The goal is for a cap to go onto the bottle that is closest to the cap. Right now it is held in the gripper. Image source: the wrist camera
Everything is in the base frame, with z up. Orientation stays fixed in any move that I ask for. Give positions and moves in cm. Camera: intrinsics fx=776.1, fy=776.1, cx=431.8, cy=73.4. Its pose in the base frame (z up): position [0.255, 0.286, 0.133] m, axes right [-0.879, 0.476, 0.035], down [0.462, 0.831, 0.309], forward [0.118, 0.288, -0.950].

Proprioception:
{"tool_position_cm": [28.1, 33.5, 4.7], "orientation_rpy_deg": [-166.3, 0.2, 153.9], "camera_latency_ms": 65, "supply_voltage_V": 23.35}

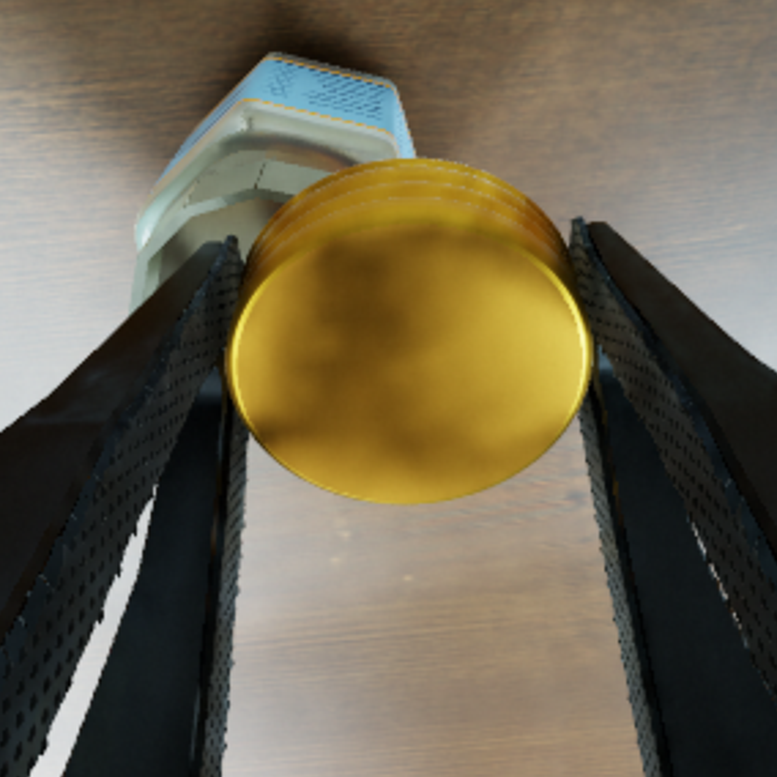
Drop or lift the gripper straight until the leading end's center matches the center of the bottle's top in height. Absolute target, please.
[28.1, 33.5, 4.3]

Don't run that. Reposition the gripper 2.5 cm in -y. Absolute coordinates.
[28.1, 31.0, 4.7]
